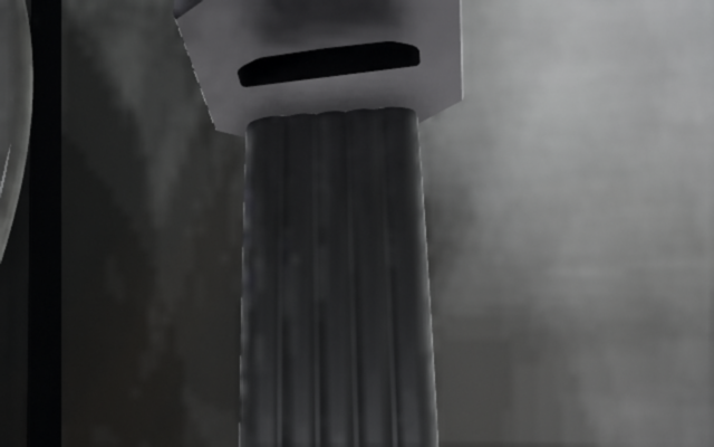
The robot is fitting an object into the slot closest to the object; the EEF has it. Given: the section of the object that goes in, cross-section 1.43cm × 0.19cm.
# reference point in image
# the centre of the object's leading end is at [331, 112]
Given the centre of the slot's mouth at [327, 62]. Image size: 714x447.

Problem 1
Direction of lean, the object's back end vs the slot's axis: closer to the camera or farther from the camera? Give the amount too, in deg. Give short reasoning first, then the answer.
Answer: Leading end at [331, 112]
20 mm back along its center line: [336, 335]
If it were straight, that would be at [342, 321]
The difference has a component of 15.8 px farther from the camera
At about 7.05 px/mm, that's 15.8 / 7.05 = 2.2 mm
Its back end leans asin(2.2 / 20) = 6° that way, so its leading end points closer to the camera
=> farther, 6 degrees

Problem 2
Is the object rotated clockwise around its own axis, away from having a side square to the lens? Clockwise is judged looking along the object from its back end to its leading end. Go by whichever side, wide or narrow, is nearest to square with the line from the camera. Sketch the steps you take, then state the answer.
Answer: Across its leading end, its midline runs from [247, 119] to [416, 106]
Square to the camera, that would run from [246, 114] to [416, 111]
So it's rolled about 5° counterclockwise
=> no

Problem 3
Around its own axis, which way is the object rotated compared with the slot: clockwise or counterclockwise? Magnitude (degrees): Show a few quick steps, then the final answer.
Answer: Across its leading end, its midline runs from [247, 119] to [416, 106]
Matched to the slot, that would run from [247, 120] to [416, 104]
So it's rolled about 2° clockwise
=> clockwise, 2 degrees

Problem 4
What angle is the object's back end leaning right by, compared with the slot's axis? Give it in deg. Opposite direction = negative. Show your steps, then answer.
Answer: Leading end at [331, 112]
20 mm back along its center line: [336, 335]
If it were straight, that would be at [342, 321]
The difference has a component of 7.0 px left
At about 14.14 px/mm, that's 7.0 / 14.14 = 0.5 mm
Its back end leans asin(0.5 / 20) = 1° that way, so its leading end points right
=> -1

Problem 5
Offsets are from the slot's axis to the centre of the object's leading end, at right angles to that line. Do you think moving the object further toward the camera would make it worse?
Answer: No

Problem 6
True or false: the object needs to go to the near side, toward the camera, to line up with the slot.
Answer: True

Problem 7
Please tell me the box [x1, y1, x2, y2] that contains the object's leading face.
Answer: [248, 102, 416, 123]

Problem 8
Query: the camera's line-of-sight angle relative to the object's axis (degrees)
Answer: 52 degrees

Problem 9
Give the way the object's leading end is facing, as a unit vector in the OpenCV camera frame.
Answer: [-0.03, -0.86, 0.50]

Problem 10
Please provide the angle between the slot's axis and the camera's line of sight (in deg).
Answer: 43 degrees

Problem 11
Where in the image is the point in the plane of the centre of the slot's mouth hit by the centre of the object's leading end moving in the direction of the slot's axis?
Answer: [329, 75]
